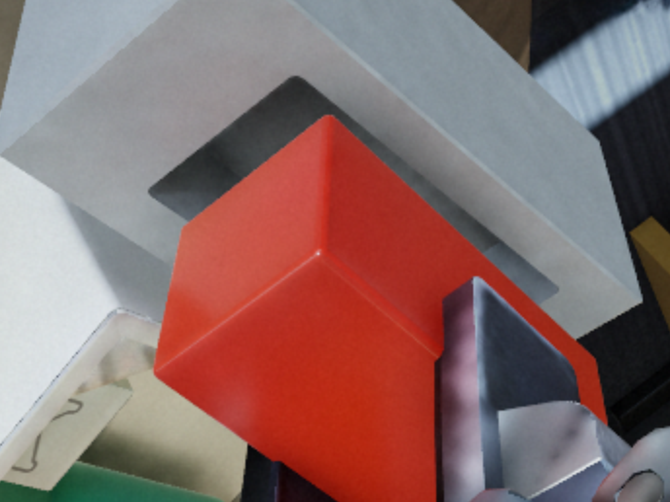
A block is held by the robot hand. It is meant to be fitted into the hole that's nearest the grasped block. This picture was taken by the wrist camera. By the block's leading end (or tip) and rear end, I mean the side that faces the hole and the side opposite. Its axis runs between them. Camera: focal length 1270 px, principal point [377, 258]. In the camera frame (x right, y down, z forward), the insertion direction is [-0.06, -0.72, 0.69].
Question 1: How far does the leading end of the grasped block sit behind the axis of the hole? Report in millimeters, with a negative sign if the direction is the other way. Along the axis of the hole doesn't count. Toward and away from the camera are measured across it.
0

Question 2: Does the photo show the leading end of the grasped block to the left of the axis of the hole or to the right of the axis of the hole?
right

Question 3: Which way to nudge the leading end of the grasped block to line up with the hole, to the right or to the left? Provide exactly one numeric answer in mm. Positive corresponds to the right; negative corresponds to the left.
-4

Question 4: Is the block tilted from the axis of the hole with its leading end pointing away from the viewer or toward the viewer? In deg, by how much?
away, 7.8°

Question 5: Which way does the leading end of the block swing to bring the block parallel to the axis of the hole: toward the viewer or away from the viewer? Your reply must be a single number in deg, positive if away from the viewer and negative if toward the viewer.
-7.8

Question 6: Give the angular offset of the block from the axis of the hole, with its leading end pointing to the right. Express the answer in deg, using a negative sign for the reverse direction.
2.6

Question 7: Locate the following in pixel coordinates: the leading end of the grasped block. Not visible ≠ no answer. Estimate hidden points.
[397, 294]

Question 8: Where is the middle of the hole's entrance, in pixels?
[364, 243]

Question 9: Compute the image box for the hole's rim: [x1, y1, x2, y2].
[143, 72, 563, 376]

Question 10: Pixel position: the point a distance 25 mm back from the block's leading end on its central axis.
[400, 417]

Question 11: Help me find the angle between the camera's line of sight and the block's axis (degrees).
40.2°

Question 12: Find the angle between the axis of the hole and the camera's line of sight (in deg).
45.5°

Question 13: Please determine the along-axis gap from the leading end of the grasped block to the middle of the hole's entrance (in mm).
11 mm

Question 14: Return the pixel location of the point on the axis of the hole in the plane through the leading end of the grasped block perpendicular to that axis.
[368, 299]

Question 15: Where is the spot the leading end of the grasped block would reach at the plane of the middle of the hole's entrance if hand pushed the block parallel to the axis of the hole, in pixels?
[391, 239]
